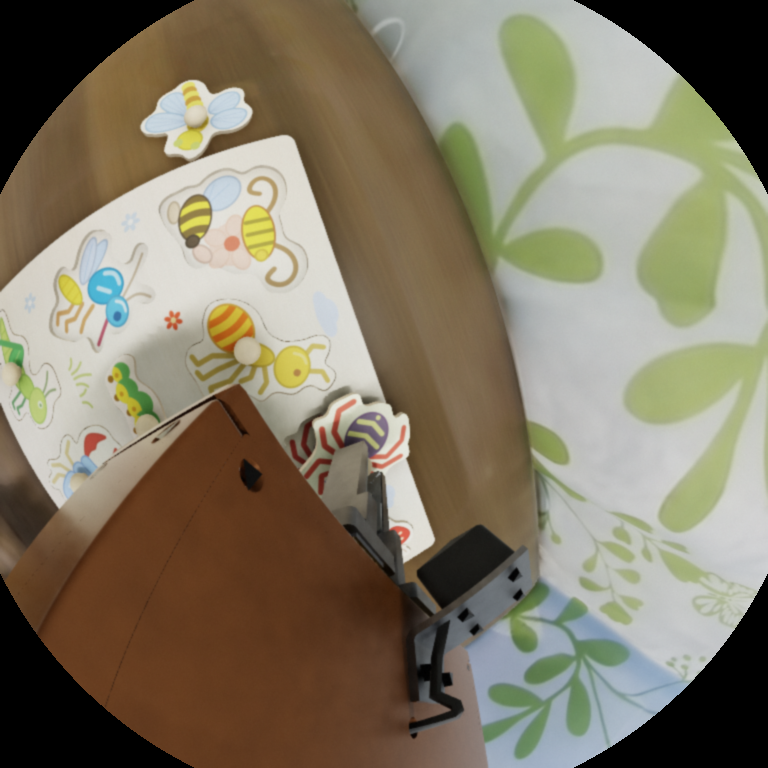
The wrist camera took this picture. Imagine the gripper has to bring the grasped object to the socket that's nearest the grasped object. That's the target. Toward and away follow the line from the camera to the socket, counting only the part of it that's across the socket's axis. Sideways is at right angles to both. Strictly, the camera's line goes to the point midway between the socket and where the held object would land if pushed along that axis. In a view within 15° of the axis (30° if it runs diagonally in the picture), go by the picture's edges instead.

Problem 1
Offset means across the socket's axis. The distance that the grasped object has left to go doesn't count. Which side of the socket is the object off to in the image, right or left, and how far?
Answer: Right, 17.6 mm
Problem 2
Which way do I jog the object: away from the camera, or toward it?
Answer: away
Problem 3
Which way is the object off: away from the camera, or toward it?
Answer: toward
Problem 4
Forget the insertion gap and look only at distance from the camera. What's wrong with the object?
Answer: Too close to the camera.
